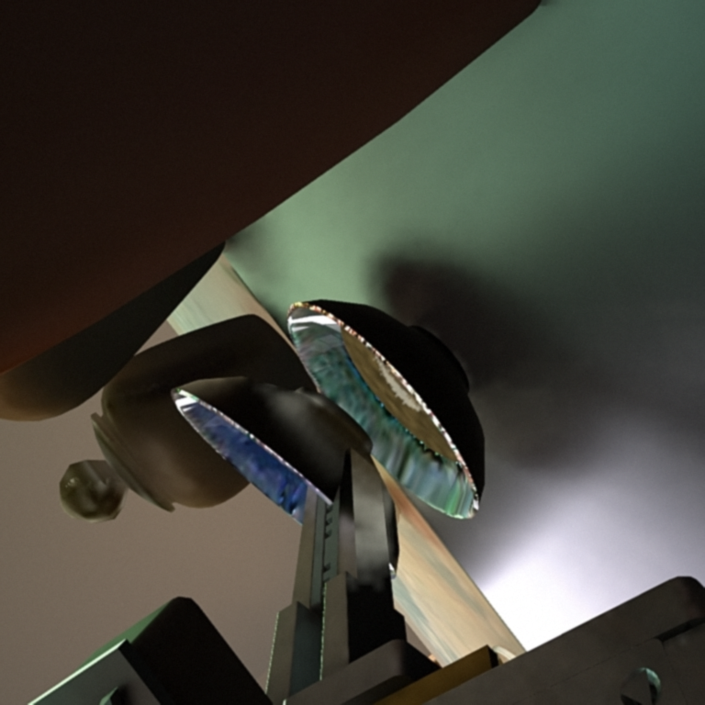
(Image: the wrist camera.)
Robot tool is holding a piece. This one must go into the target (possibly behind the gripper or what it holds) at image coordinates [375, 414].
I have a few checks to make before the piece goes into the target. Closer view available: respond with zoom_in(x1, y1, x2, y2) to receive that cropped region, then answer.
zoom_in(200, 230, 600, 630)
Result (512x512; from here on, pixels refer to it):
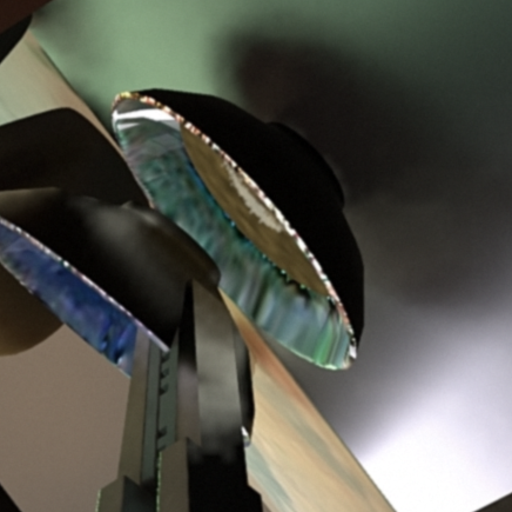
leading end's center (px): (173, 241)
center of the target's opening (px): (224, 235)
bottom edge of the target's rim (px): (334, 365)
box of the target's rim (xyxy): [116, 101, 347, 364]
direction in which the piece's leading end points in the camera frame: [0.61, -0.72, 0.32]
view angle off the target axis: 75.1 degrees
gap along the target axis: 10.3 mm
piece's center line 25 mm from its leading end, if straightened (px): (93, 309)
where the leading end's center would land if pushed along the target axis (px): (205, 214)
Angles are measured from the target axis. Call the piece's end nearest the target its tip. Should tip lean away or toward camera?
toward
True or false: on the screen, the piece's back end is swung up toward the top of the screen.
False
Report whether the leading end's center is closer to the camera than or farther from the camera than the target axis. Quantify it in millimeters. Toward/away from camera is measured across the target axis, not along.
farther, 0.6 mm
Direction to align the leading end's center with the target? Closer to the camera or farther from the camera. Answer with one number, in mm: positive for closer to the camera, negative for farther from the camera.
0.6
